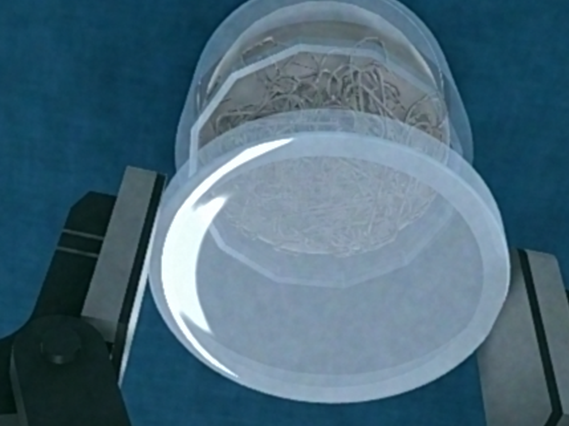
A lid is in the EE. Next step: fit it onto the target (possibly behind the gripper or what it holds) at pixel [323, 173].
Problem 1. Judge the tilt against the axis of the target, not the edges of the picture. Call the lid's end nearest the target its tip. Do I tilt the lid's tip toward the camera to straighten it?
No.

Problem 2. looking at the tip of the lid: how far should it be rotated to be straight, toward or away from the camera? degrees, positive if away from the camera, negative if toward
+9°

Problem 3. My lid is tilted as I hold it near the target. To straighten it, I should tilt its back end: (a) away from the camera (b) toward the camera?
b

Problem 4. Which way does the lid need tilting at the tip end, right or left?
Left

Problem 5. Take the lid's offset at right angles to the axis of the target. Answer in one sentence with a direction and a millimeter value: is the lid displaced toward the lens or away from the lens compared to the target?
It is displaced 2.6 mm away from the lens.
